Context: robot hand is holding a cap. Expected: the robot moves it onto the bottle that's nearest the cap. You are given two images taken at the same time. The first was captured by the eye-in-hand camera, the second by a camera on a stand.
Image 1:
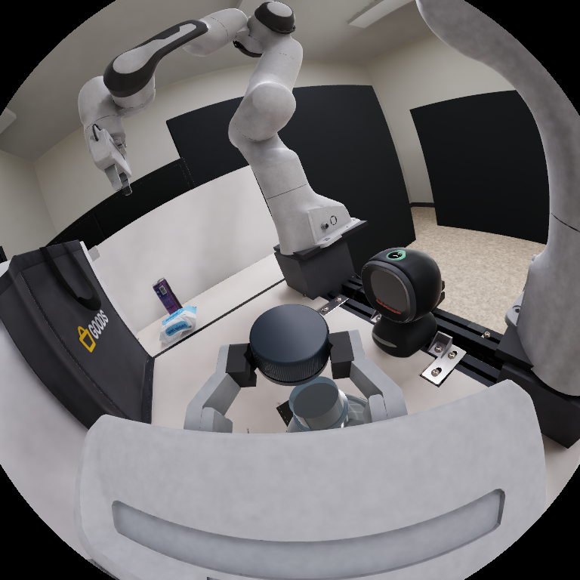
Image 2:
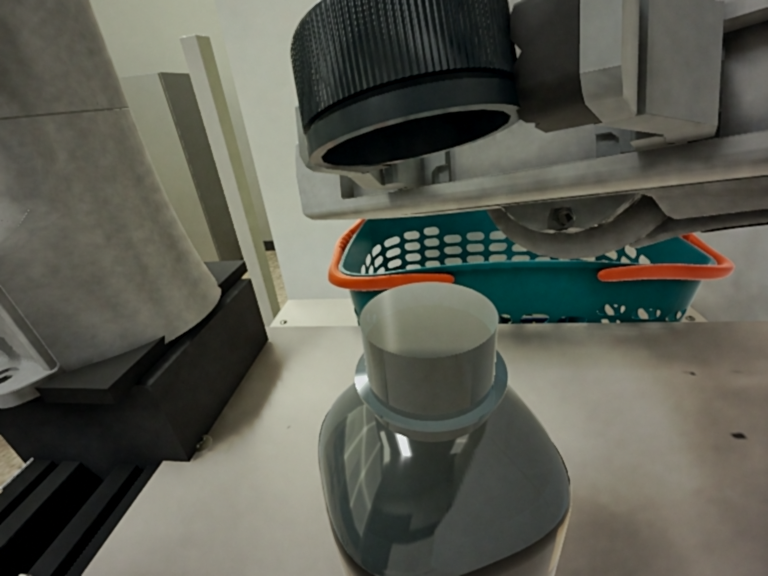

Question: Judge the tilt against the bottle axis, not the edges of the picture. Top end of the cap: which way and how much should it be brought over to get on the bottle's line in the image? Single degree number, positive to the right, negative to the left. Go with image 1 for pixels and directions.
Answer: -11°
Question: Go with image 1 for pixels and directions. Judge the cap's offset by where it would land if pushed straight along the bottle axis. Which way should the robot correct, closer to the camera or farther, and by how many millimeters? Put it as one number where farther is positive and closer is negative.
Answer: -1.6 mm
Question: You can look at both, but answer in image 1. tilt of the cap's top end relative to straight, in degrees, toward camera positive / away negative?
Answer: +15°
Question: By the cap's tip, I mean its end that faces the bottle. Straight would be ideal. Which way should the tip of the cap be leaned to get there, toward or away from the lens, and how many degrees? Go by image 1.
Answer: Toward the lens, 15°
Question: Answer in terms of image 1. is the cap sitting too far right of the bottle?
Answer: yes
